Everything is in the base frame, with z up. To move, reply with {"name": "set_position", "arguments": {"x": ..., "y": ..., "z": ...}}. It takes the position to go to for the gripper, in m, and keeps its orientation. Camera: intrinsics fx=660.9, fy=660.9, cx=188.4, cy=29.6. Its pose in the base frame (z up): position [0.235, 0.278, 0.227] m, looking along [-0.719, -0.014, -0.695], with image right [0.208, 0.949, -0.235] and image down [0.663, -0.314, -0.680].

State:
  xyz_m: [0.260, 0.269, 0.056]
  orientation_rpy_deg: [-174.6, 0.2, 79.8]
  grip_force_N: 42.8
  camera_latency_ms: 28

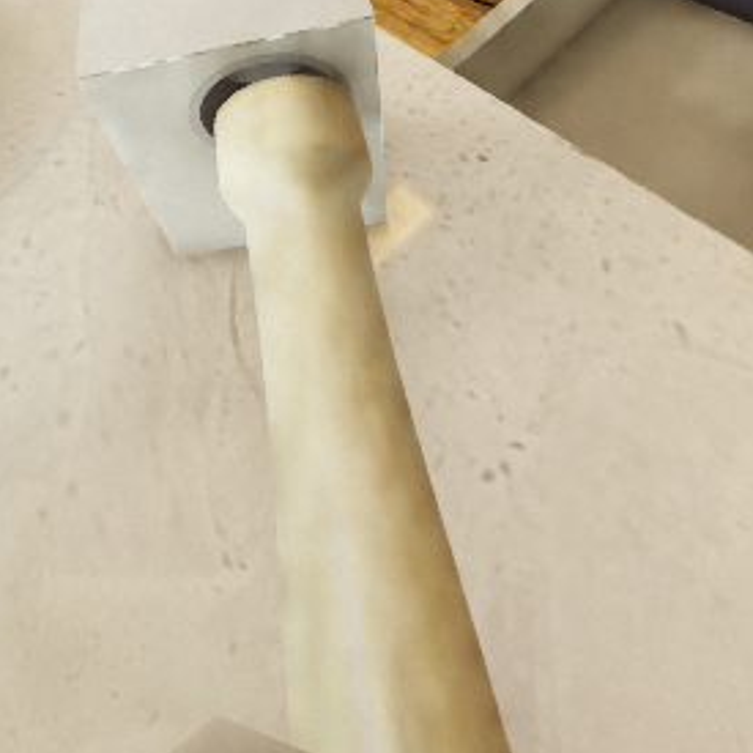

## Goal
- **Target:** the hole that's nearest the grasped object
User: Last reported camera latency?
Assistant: 28 ms
